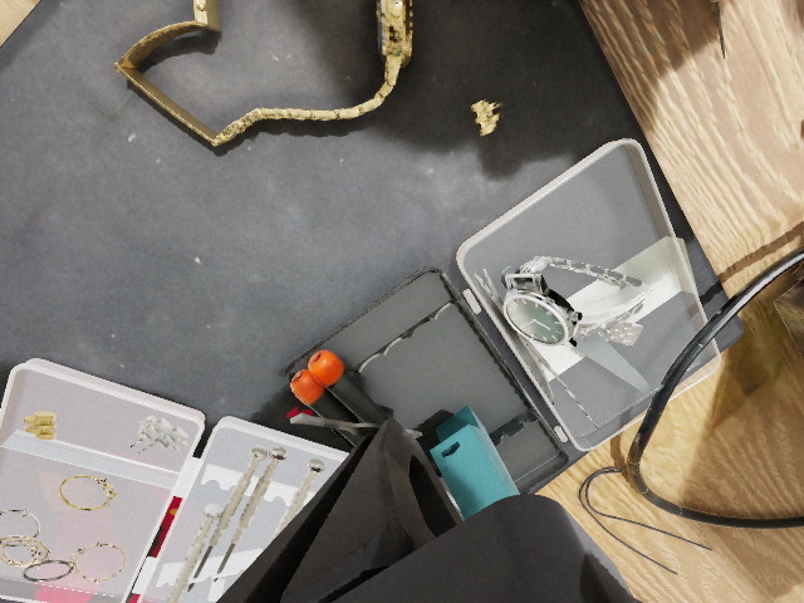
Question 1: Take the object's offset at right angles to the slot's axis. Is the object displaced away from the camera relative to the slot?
Yes

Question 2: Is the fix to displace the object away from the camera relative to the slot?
No

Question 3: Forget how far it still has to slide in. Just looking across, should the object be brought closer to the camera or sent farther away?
closer

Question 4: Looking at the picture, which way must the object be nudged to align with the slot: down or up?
Down

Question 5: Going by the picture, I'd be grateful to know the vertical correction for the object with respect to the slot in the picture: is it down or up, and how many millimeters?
Down, 2 mm

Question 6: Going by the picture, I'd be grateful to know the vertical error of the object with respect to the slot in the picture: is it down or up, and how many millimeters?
Up, 2 mm

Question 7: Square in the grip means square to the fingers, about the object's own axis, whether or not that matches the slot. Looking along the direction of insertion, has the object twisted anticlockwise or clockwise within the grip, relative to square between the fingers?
clockwise
